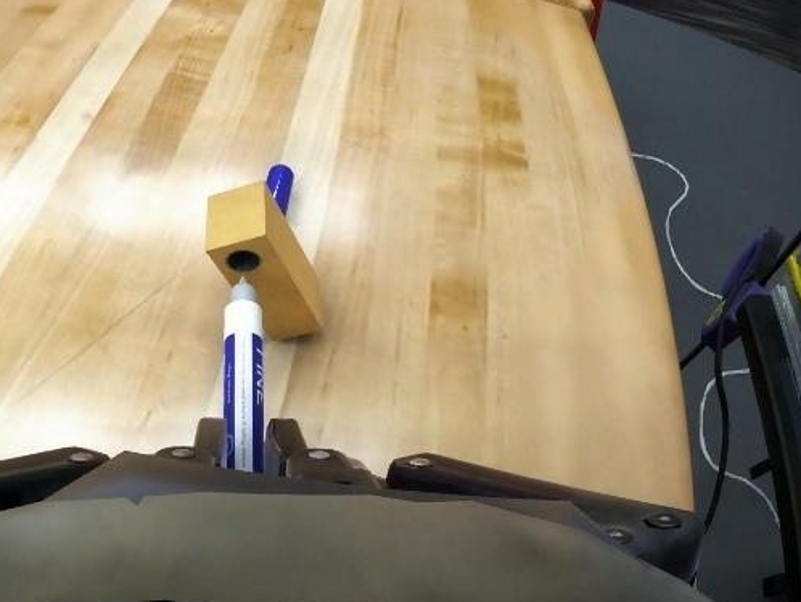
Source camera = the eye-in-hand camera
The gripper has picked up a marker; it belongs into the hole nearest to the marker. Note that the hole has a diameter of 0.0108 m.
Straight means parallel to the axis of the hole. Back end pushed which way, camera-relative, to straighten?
Away from the camera.

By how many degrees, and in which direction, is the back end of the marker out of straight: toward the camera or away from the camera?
5°, toward the camera

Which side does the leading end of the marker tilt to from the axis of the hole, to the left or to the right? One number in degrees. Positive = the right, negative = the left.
0

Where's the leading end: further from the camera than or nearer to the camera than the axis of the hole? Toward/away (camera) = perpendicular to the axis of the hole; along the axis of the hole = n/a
Further

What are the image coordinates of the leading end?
[242, 276]

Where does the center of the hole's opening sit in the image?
[243, 261]

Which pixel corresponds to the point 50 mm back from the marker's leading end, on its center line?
[243, 408]

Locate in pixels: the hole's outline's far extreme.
[243, 271]

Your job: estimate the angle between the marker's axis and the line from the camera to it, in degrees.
48°

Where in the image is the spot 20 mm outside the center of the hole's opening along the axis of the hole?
[243, 311]

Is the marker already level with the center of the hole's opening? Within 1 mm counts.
No

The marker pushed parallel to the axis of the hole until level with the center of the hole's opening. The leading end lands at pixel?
[242, 267]
